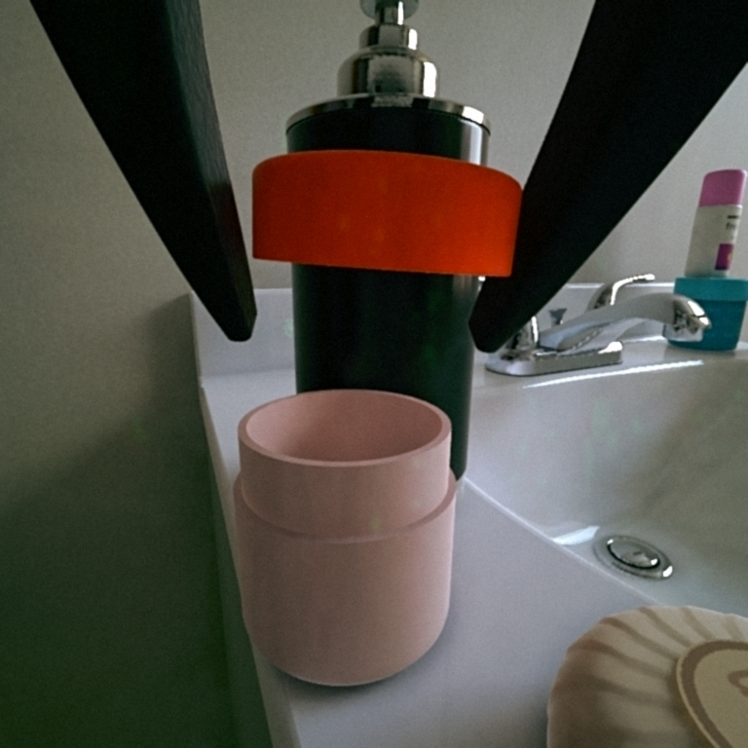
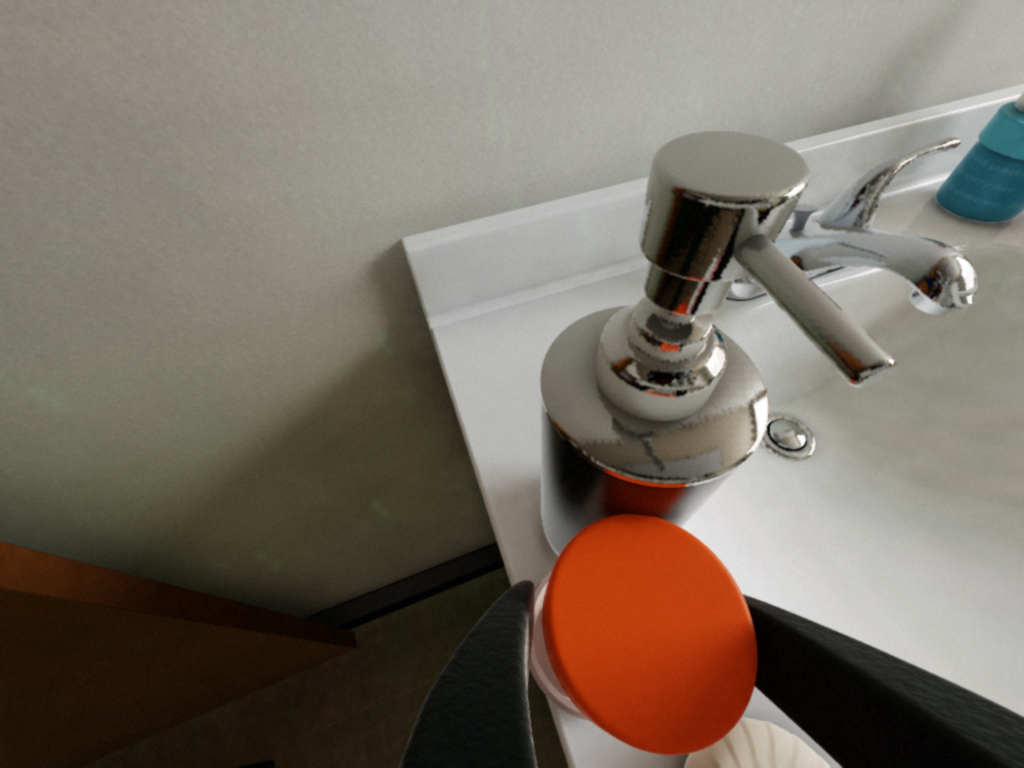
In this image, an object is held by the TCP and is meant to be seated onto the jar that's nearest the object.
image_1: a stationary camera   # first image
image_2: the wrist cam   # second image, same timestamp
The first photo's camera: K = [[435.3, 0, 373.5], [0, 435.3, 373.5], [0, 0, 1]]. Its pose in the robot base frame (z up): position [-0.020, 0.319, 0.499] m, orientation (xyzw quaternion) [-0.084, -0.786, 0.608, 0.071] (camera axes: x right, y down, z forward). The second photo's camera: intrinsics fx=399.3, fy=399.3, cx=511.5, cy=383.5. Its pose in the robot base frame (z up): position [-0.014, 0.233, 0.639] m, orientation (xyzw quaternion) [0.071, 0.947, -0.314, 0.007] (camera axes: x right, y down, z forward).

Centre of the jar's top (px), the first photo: [345, 419]
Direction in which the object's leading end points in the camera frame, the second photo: [0.00, 0.59, 0.81]
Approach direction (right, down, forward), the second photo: [0.06, 0.59, 0.80]
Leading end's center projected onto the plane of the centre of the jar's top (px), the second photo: [615, 633]
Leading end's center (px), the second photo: [633, 622]
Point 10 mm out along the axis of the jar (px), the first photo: [345, 379]
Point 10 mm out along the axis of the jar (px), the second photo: [596, 627]
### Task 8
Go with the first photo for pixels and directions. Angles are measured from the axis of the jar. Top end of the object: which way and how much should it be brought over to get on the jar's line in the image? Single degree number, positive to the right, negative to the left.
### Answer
-3°
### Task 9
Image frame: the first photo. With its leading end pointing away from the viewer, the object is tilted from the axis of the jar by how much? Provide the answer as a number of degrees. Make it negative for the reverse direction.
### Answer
0
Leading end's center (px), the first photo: [381, 266]
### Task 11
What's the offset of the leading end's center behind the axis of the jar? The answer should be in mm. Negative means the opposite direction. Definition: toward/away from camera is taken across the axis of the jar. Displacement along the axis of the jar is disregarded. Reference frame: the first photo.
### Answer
-0.7
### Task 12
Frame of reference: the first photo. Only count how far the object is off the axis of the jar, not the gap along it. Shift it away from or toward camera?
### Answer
Away
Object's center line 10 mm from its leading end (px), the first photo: [384, 219]
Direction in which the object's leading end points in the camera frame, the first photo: [-0.07, 0.97, 0.25]
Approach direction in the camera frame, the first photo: [-0.01, 0.97, 0.25]
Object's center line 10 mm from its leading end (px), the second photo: [642, 618]
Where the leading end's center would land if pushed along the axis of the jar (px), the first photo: [379, 420]
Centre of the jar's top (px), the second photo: [593, 630]
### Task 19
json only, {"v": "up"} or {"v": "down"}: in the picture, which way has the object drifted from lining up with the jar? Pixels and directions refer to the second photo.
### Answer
{"v": "down"}
